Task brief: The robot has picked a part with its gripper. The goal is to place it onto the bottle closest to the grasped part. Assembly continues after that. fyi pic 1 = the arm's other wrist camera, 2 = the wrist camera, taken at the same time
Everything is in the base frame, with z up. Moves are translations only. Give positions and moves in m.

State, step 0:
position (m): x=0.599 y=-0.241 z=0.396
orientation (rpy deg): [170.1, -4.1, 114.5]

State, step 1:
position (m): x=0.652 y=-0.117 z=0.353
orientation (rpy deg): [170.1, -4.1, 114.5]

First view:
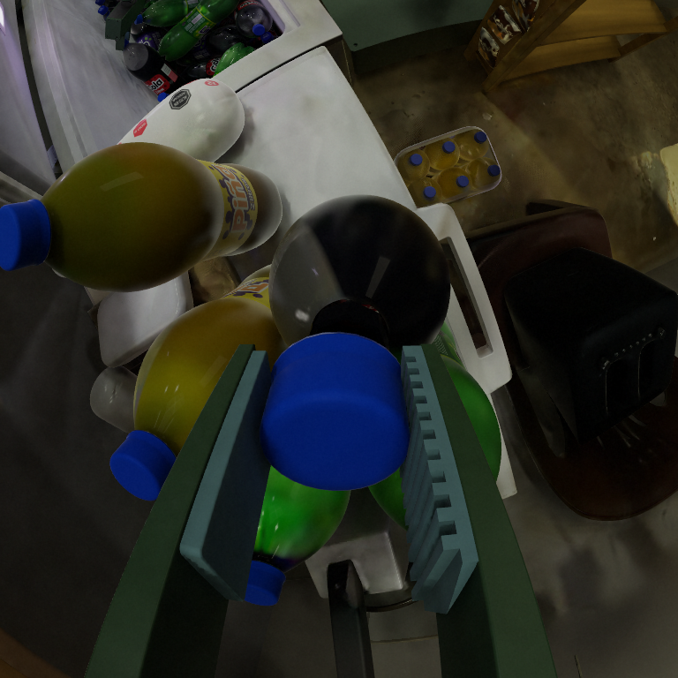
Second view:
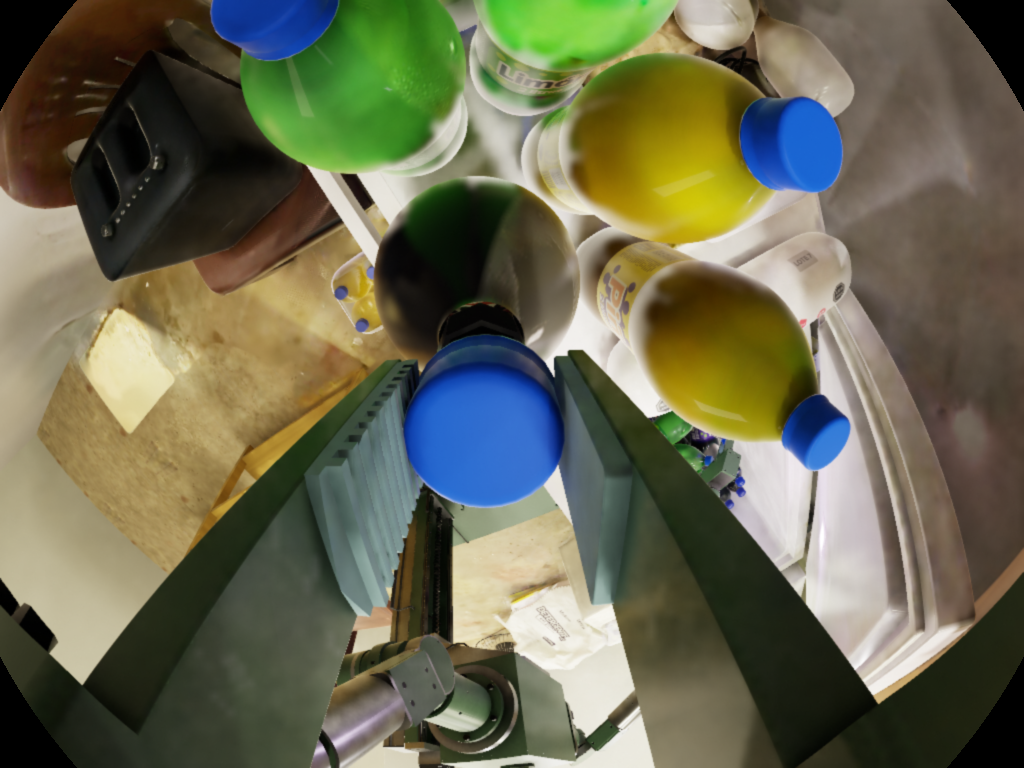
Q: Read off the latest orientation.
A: [170.1, -4.1, 114.5]
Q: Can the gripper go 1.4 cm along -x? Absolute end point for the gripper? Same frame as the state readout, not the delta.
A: x=0.638 y=-0.117 z=0.353
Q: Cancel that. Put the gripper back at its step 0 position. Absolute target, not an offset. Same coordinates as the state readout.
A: x=0.599 y=-0.241 z=0.396
